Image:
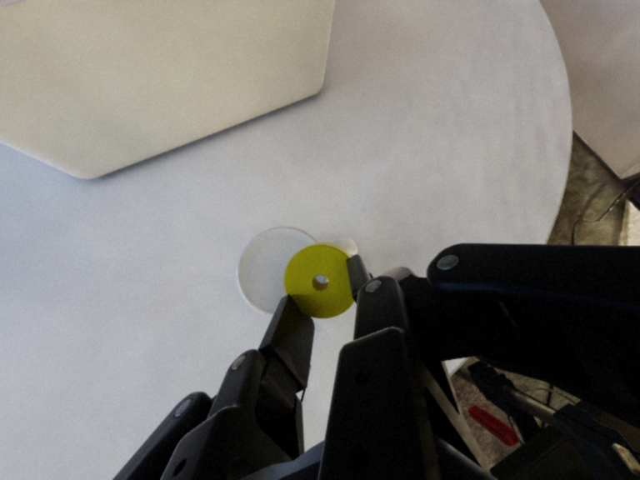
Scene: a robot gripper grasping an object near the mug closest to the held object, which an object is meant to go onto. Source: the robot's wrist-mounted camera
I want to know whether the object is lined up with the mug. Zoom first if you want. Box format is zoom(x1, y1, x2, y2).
zoom(160, 160, 430, 430)
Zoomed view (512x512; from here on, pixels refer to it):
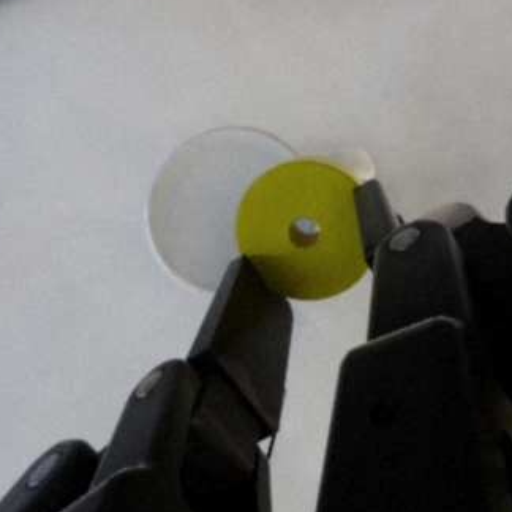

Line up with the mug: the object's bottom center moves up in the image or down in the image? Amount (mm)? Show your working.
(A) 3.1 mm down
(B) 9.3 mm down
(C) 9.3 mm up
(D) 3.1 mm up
Bottom at (309, 220), mug at (232, 207)
Gap along the axis ≈ 37.9 mm
Pushed straight on, it lands at (303, 233)
Its miss has a component of 25.6 px down in the image
Scale that way ≈ 2.76 px/mm
Offset = 25.6 / 2.76 = 9.3 mm
So: C

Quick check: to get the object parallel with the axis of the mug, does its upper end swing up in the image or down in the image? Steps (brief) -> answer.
Bottom at (309, 220)
10 mm back along its center line: (305, 231)
If it were straight, that would be at (311, 215)
The difference has a component of 16.2 px down in the image
At about 4.0 px/mm, that's 16.2 / 4.0 = 4.0 mm
Its upper end leans asin(4.0 / 10) = 24° that way, so its bottom points up in the image
So: up

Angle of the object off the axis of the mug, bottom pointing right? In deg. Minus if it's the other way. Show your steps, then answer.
Bottom at (309, 220)
10 mm back along its center line: (305, 231)
If it were straight, that would be at (311, 215)
The difference has a component of 6.0 px left
At about 3.97 px/mm, that's 6.0 / 3.97 = 1.5 mm
Its upper end leans asin(1.5 / 10) = 9° that way, so its bottom points right
So: 9
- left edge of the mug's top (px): (159, 206)
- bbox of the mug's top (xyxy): [159, 139, 303, 281]
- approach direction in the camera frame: [-0.04, 0.28, 0.96]
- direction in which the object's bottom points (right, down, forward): [0.12, -0.13, 0.98]
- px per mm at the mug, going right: 2.7
